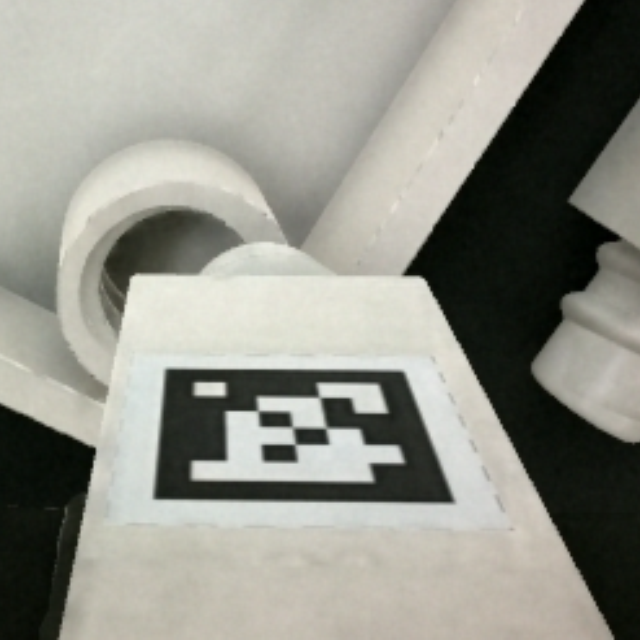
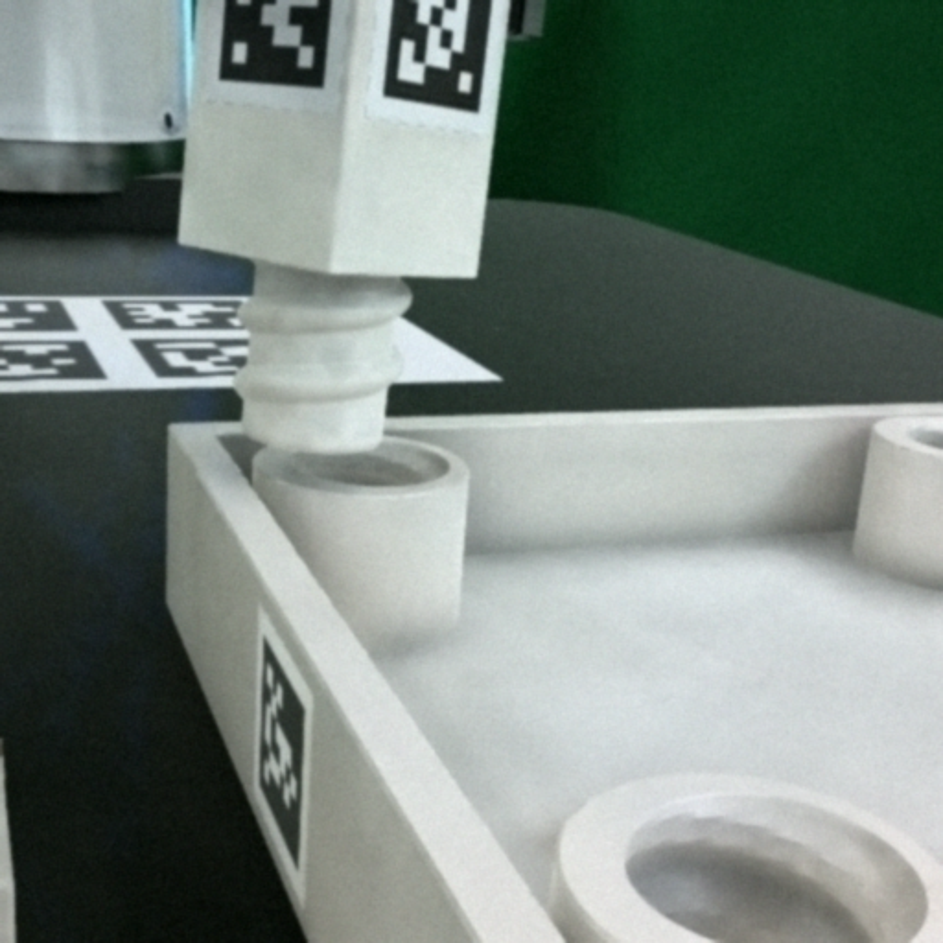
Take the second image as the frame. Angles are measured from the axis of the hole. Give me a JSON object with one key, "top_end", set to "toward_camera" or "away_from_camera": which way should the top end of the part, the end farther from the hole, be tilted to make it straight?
{"top_end": "toward_camera"}
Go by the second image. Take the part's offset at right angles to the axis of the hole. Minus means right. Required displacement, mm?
-8.8 mm
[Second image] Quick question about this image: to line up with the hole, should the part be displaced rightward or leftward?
It should be displaced rightward.
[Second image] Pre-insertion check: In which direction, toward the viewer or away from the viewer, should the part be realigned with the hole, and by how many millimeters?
Away from the viewer, 7.3 mm
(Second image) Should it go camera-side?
No.
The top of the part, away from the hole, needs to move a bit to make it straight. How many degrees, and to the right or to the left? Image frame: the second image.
3° to the left
